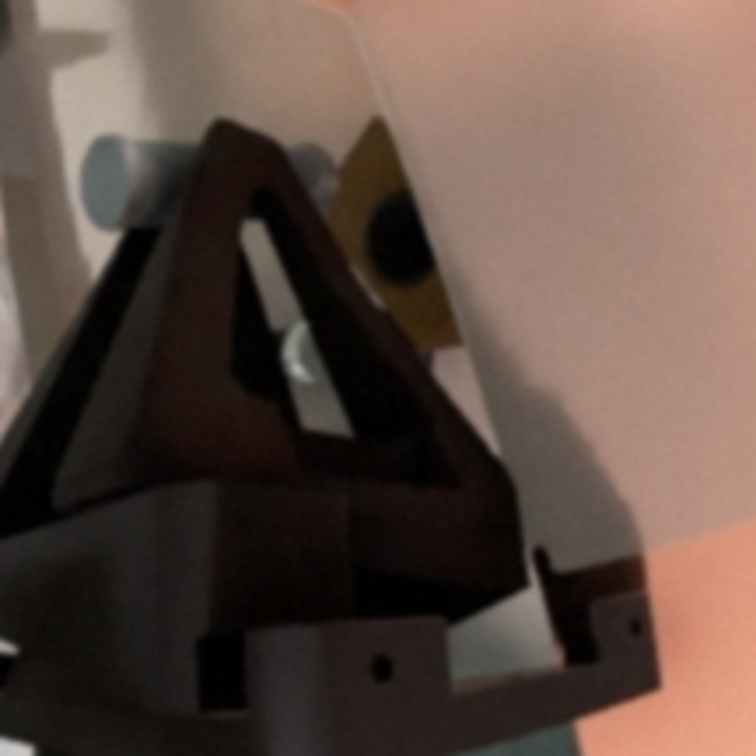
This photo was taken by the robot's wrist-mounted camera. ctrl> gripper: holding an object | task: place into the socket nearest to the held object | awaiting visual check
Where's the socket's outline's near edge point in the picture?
[436, 243]

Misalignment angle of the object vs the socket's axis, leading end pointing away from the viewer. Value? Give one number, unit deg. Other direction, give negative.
+1

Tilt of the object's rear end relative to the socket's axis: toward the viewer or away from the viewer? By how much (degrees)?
1° toward

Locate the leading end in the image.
[309, 182]

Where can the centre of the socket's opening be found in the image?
[401, 239]

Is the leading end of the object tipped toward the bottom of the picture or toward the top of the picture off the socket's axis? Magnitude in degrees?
5° up

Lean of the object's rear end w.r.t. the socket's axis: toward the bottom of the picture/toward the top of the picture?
down

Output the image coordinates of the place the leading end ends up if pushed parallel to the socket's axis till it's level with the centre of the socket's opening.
[399, 193]

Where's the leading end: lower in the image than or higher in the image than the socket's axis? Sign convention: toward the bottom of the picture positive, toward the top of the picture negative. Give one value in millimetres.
-10.6

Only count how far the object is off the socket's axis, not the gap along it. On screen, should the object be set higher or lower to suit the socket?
lower

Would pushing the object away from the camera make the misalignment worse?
Yes

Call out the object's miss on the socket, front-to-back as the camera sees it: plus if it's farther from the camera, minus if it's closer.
+2.0 mm

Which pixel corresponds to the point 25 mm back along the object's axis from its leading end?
[217, 182]

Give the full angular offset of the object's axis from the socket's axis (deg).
5
